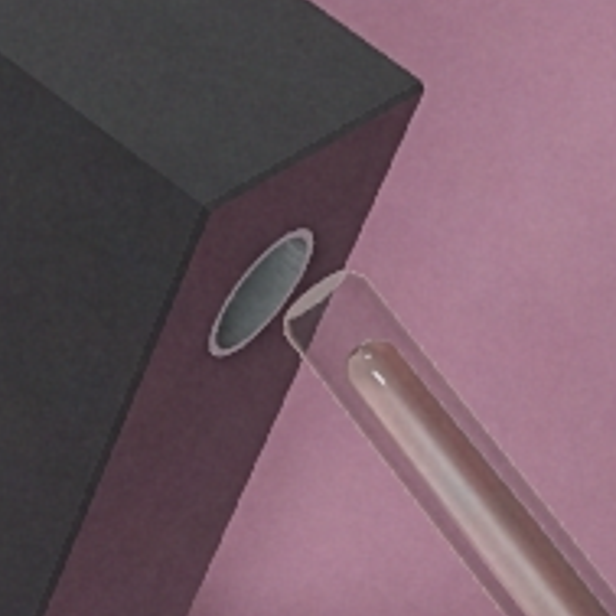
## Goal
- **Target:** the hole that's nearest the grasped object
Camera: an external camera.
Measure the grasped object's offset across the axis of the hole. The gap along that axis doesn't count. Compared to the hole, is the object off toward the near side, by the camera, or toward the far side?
Toward the near side, 6 mm.
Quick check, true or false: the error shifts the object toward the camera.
True
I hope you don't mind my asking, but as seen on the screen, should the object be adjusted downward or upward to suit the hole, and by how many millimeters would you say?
Downward, 2 mm
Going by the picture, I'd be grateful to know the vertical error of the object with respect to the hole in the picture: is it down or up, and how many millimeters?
Up, 2 mm
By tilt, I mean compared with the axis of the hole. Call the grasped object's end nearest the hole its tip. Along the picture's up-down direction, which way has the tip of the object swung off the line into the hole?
Upward
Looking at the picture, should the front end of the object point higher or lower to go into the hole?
lower
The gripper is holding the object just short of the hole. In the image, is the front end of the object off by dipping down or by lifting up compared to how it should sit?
up
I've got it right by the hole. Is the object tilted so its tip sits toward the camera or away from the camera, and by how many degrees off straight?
Tip toward the camera, 30°
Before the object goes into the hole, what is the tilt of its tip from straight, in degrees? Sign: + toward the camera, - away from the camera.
+30°
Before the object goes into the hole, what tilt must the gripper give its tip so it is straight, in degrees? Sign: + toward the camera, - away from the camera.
-30°
